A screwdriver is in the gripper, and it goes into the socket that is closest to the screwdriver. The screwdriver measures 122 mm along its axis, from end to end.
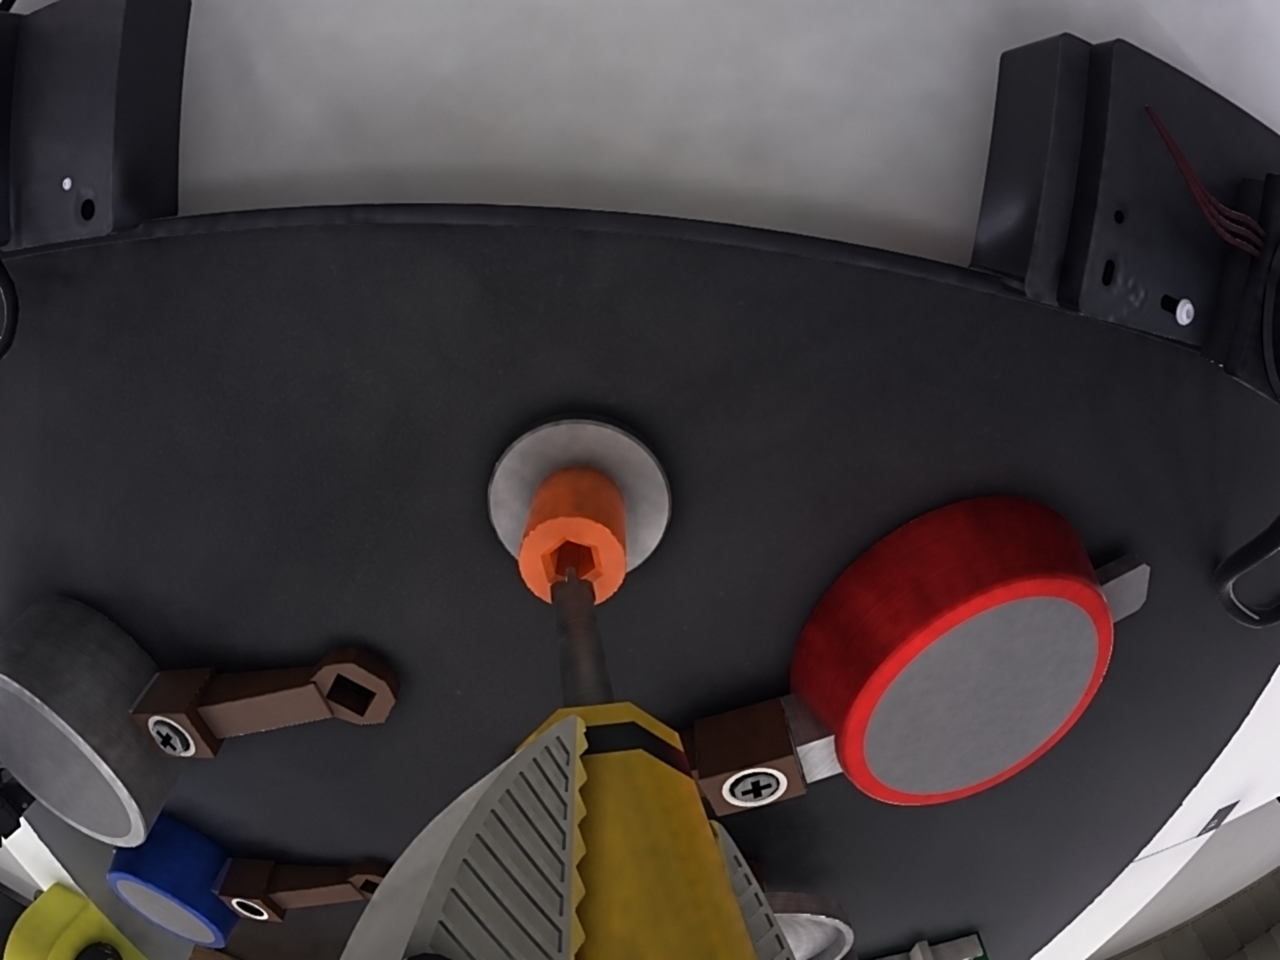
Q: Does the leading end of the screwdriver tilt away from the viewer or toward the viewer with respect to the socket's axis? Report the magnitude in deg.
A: Away, 9 deg
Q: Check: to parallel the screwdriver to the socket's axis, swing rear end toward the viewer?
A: No
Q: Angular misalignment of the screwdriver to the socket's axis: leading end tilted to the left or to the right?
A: Left
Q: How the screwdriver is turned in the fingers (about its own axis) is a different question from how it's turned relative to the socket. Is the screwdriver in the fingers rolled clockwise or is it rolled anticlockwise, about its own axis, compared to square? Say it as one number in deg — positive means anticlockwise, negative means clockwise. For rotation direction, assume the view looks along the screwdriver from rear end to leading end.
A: 1
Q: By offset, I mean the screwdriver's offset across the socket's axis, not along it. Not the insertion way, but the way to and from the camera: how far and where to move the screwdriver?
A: 2.2 mm farther from the camera
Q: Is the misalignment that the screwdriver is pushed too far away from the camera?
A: No
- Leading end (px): (571, 583)
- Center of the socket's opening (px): (572, 564)
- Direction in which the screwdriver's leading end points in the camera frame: [-0.16, -0.28, 0.95]
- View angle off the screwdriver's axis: 26 deg
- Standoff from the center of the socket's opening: 11.5 mm
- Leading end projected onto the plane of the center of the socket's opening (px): (573, 557)
